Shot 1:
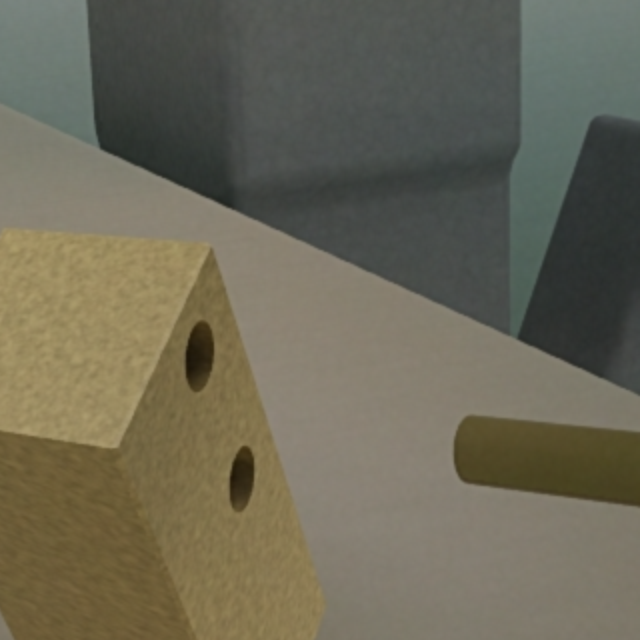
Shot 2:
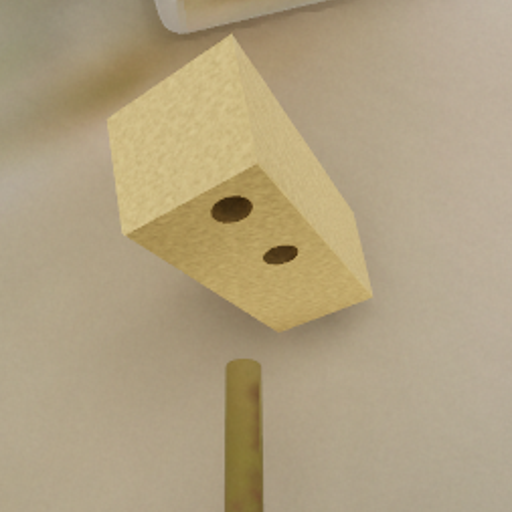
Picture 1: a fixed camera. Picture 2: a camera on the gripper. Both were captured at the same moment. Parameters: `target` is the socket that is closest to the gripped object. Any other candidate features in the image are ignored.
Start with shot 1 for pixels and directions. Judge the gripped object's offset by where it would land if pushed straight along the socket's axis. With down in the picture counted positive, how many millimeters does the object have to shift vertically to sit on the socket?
-6 mm
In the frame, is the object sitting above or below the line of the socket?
Below
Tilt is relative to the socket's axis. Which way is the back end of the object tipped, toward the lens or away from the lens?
Toward the lens
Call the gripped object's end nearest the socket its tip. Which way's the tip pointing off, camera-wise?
Away from the camera.
